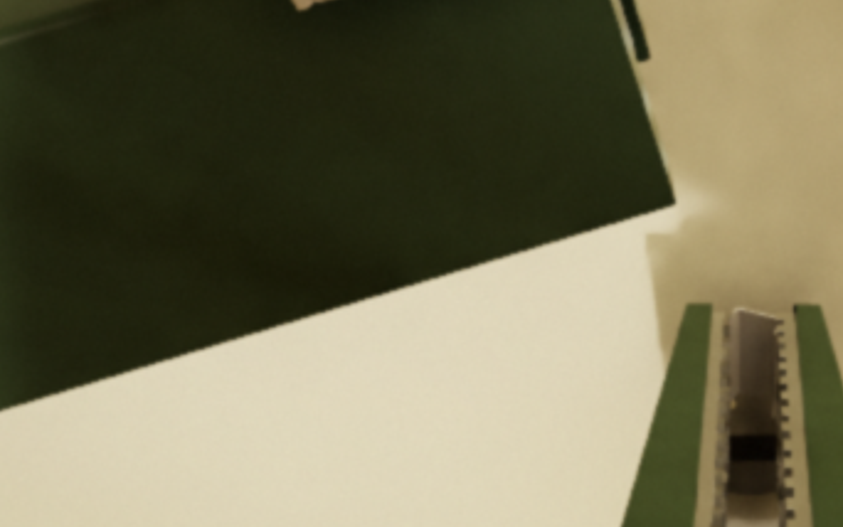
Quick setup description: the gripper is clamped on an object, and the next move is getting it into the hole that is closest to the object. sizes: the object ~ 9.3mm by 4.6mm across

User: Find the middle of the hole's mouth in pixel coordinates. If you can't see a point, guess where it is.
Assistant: (753, 447)
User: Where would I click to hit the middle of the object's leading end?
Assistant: (755, 404)
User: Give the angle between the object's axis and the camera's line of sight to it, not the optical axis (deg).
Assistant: 49
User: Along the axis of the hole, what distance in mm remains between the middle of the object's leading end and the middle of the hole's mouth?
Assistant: 3 mm
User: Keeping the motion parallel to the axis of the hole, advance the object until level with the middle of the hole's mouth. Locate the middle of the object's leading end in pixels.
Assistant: (755, 416)
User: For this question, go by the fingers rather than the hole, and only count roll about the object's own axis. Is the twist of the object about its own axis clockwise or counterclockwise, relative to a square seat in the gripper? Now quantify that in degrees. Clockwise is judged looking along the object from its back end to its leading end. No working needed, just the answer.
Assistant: 23° clockwise
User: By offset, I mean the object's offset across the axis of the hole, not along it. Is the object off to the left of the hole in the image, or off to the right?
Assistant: It's off to the right.
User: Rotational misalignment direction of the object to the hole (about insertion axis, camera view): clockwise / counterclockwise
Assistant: clockwise
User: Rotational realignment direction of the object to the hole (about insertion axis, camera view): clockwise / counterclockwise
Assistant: counterclockwise
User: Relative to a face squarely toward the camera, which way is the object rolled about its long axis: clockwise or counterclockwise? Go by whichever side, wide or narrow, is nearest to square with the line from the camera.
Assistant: Clockwise
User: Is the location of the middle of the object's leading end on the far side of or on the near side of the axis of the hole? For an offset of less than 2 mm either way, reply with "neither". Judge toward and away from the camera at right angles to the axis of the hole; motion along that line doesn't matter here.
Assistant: Far side
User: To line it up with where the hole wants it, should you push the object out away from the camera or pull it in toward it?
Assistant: Pull in
